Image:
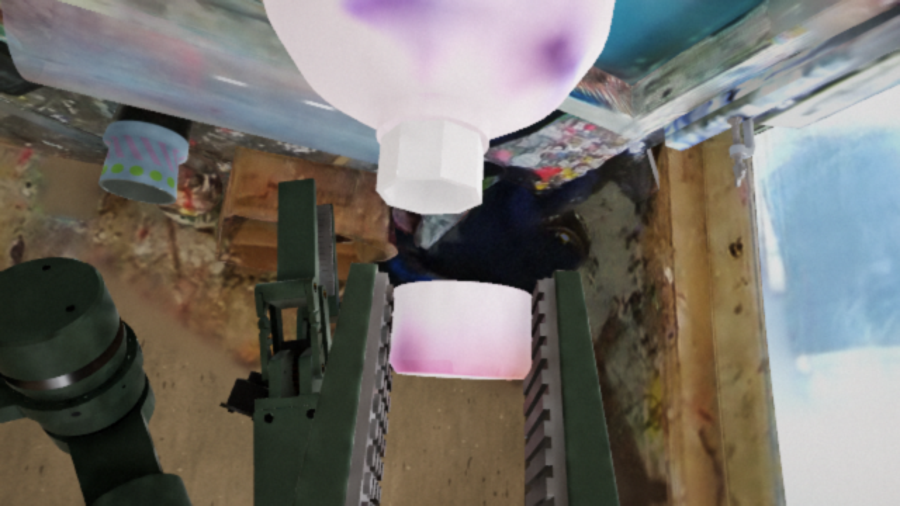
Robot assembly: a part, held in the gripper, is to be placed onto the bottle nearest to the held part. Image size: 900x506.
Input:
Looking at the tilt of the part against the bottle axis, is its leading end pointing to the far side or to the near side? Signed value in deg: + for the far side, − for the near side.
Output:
0

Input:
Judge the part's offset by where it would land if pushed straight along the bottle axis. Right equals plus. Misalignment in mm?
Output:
8 mm

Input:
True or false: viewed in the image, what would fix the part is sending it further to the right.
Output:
False
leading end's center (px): x=462, y=295
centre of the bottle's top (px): x=429, y=197
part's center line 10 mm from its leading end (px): x=460, y=345
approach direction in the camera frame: [0.05, -0.96, 0.27]
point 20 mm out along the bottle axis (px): x=423, y=289
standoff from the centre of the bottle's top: 21 mm
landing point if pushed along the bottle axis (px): x=467, y=198
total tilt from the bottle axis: 0°
